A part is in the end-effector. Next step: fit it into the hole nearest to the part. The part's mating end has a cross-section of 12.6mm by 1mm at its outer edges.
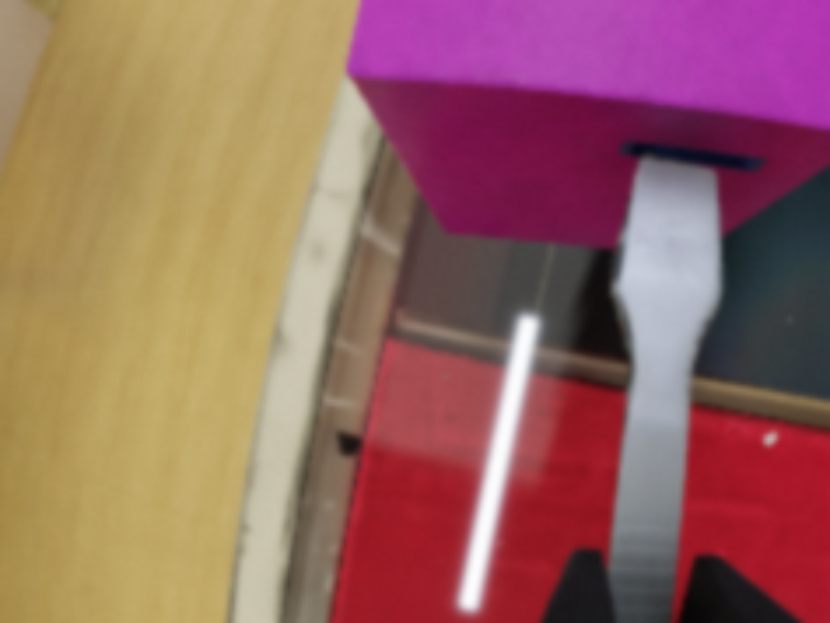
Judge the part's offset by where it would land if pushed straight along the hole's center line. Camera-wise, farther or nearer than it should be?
Nearer

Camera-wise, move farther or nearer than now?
Farther

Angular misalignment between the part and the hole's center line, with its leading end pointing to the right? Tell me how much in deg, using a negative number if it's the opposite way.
0

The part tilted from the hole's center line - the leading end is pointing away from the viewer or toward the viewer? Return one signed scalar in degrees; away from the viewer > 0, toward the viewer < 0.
1
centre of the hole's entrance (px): [693, 156]
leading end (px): [677, 157]
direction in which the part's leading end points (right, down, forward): [0.09, -0.99, 0.11]
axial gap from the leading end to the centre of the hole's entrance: 2.3 mm
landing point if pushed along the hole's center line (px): [678, 140]
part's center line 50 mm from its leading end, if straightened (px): [645, 553]
